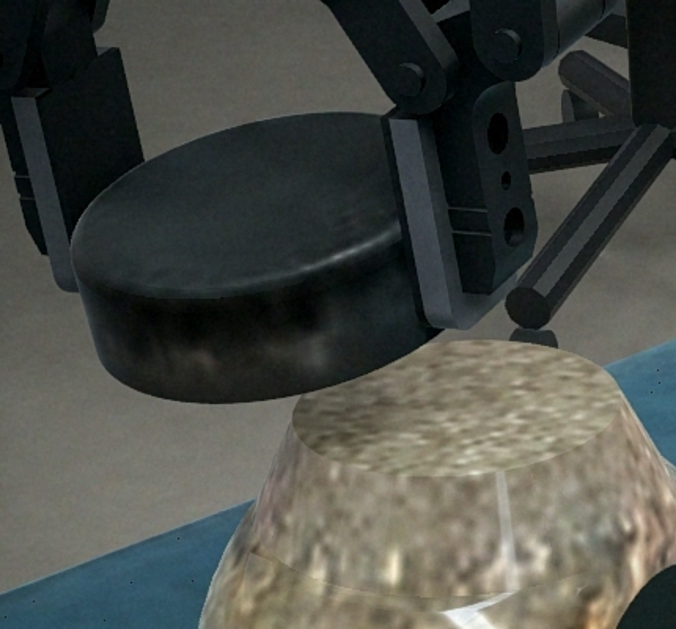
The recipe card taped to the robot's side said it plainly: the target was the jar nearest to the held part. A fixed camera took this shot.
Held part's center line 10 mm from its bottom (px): (276, 247)
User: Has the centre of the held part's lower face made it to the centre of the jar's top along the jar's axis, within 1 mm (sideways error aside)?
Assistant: No
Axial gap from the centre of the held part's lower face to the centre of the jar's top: 15.9 mm
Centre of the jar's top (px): (456, 405)
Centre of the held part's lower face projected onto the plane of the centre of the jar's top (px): (298, 388)
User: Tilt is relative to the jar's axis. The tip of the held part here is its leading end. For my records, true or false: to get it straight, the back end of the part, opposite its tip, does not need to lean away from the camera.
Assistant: False
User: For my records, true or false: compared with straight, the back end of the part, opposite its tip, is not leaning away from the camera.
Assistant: True
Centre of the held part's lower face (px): (289, 300)
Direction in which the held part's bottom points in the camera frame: [0.18, 0.86, 0.47]
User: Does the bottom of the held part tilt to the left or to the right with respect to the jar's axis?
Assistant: Right
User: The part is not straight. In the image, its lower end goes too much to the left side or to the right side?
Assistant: right
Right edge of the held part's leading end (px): (483, 261)
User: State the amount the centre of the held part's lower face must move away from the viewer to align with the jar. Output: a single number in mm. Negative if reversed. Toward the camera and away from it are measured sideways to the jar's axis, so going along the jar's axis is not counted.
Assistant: -12.4
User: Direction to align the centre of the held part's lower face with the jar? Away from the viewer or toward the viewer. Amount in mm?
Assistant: Toward, 12.4 mm
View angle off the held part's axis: 63 degrees
